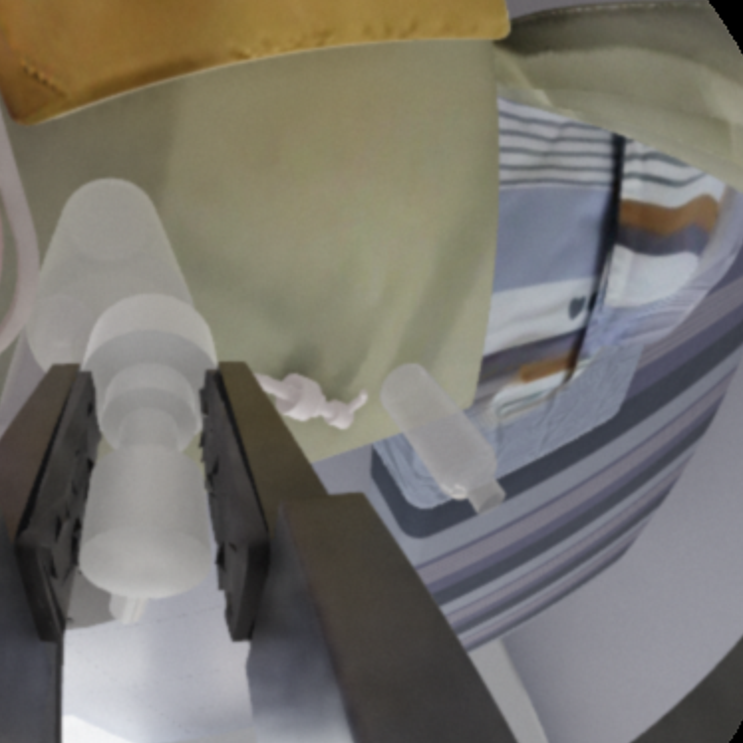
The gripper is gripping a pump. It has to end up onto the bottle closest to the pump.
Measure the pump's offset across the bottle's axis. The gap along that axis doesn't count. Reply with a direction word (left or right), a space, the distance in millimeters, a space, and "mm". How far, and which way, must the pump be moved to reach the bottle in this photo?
left 8.7 mm
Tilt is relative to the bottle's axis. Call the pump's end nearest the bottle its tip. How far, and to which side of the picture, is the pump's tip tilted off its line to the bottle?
6.6° to the right
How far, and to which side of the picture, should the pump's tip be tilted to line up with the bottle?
6.6° to the left
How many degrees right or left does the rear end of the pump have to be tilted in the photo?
6.6° right.
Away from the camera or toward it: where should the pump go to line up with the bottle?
Away from it
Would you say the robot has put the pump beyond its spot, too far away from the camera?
No
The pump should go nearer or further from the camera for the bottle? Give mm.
Further, 9.8 mm.
